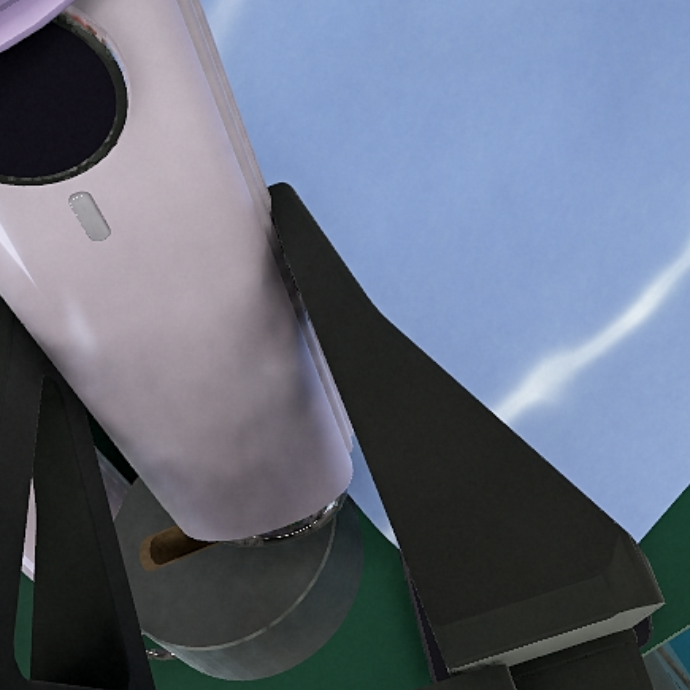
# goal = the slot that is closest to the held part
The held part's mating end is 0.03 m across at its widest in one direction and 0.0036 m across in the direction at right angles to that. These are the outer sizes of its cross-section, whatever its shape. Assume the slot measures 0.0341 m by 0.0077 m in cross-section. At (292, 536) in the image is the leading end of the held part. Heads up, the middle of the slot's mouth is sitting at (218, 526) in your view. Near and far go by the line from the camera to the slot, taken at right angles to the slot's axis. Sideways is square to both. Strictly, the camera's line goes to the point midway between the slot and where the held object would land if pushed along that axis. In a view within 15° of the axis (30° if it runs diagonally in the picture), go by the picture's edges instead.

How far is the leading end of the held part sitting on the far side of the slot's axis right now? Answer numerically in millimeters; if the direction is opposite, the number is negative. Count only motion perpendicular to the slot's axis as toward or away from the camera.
-16.7
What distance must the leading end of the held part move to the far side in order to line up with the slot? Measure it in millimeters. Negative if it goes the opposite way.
+16.7
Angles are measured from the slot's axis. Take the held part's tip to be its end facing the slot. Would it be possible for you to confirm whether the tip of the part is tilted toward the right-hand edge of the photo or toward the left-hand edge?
It is tilted toward the left-hand edge.
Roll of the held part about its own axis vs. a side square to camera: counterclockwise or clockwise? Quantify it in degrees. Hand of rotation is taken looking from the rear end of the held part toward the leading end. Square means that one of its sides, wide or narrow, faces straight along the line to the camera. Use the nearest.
14° clockwise
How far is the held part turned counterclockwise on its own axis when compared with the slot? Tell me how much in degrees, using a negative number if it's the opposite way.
-1
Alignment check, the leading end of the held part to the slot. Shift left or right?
left
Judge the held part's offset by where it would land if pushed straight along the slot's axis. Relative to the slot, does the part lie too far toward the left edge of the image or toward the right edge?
It lies too far toward the right edge.
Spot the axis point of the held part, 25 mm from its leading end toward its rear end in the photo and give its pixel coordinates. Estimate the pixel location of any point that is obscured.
(260, 480)
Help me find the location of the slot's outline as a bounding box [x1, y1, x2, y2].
[148, 484, 290, 568]
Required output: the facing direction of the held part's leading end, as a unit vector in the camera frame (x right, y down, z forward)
[0.21, 0.59, 0.78]
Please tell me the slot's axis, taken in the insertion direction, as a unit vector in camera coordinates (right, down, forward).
[0.29, 0.55, 0.78]
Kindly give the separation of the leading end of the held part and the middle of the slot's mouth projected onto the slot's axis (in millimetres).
2.6
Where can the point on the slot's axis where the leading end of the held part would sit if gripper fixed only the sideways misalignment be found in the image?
(213, 521)
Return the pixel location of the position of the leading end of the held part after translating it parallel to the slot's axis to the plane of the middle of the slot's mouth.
(296, 540)
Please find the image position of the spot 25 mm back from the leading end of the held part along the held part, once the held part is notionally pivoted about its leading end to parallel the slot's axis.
(251, 485)
